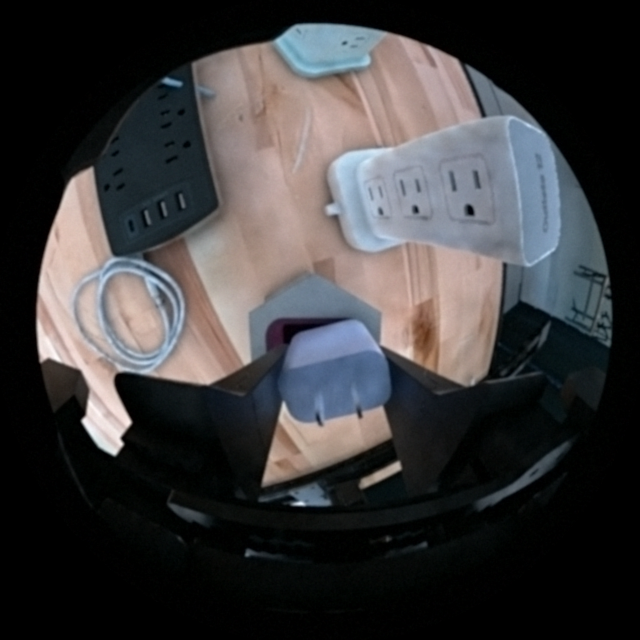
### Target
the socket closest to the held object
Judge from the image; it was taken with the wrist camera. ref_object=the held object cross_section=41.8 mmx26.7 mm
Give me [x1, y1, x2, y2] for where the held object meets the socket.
[250, 270, 430, 450]
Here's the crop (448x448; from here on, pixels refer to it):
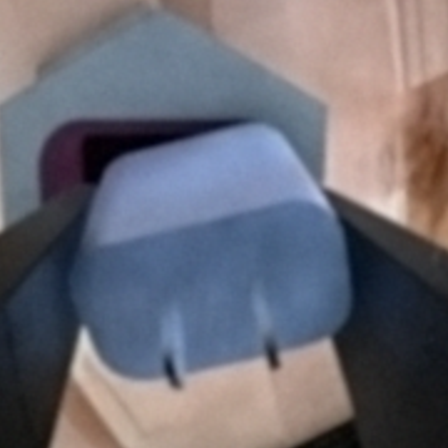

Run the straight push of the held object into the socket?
No. Swing the held object's tail end 7° toward the top of the picture, pivoting on its leading end. Roll it 15° clockwise, as seen from its tail end. Shift the held object 9 mm to the left and 2 mm toward the bottom of the picture. Then push it straight in.

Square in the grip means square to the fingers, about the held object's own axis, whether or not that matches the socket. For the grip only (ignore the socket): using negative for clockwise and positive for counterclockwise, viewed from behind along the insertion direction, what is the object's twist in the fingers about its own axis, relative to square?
16°

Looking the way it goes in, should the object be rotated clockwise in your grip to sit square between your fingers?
Yes

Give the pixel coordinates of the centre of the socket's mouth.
(161, 201)

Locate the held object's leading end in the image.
(201, 195)

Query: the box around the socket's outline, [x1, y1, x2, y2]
[60, 133, 263, 265]

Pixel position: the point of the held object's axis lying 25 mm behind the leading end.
(208, 247)

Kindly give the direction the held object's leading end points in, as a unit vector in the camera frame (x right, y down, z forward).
[0.00, -0.25, 0.97]

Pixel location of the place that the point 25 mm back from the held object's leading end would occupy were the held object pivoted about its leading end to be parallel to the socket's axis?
(208, 231)

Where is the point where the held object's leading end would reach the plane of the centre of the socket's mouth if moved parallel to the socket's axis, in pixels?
(201, 193)
